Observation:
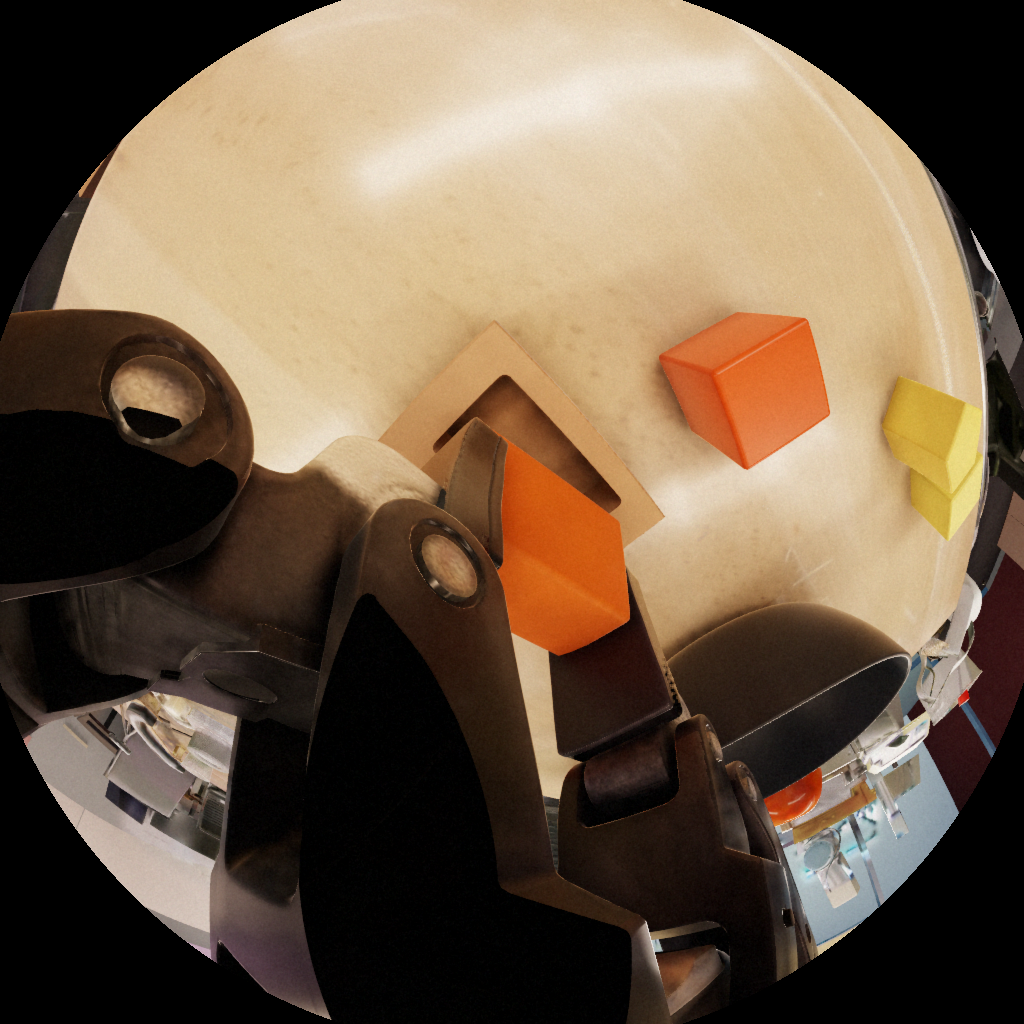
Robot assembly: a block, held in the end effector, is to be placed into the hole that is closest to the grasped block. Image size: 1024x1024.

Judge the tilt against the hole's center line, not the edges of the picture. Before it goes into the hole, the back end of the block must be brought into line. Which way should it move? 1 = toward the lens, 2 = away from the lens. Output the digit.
1
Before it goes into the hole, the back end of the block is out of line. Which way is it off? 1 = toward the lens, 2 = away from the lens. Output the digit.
2
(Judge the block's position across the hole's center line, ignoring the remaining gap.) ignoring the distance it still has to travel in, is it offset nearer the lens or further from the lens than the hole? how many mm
further from the lens, 5.2 mm
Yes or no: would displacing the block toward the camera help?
Yes
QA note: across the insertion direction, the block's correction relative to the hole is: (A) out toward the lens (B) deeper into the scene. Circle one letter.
A
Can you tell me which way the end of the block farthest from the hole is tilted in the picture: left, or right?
Left
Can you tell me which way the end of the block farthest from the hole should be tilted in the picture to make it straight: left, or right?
Right
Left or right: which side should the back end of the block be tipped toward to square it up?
Right
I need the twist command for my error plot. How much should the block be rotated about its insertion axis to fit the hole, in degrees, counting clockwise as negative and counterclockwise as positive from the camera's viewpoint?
-10°
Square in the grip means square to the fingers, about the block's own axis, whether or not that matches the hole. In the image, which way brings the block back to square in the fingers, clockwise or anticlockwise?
clockwise
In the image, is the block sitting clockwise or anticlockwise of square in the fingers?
anticlockwise
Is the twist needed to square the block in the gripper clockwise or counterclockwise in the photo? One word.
clockwise
